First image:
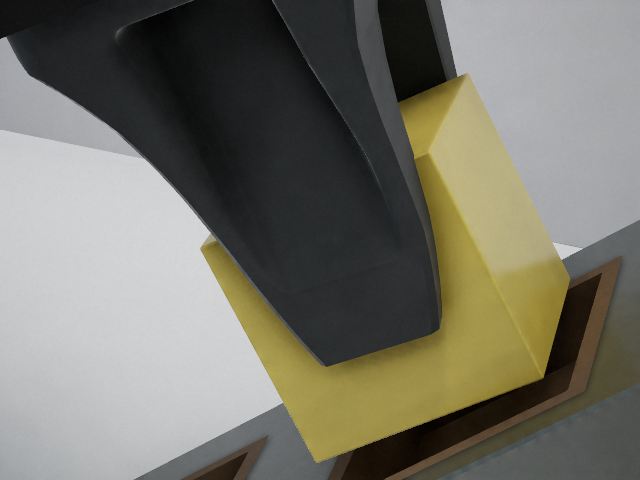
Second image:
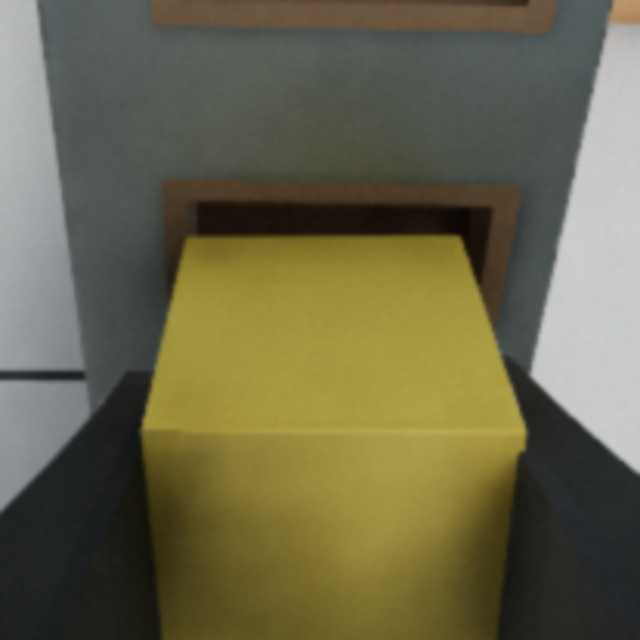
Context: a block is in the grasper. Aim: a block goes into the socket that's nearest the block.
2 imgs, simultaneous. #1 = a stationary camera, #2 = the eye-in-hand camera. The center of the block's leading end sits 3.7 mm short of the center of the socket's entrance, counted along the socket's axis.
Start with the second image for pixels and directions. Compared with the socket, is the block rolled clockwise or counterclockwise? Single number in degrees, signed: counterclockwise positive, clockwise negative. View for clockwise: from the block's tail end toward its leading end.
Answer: +2
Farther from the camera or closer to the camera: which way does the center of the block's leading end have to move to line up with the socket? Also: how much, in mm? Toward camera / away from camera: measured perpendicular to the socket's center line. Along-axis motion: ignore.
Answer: closer, 2.1 mm
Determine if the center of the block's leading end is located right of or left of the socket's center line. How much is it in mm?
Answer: left, 1.9 mm
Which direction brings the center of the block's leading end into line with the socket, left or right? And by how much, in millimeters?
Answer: right, 1.9 mm
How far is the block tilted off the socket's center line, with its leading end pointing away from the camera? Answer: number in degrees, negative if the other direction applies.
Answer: +6
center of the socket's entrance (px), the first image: [469, 385]
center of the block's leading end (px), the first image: [447, 368]
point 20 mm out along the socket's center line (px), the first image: [403, 286]
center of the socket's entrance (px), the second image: [332, 321]
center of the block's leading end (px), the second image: [322, 348]
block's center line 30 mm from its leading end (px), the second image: [328, 501]
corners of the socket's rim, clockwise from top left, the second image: [186, 200], [494, 206], [457, 423], [196, 418]
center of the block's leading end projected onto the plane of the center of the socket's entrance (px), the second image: [321, 332]
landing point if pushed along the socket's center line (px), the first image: [459, 386]
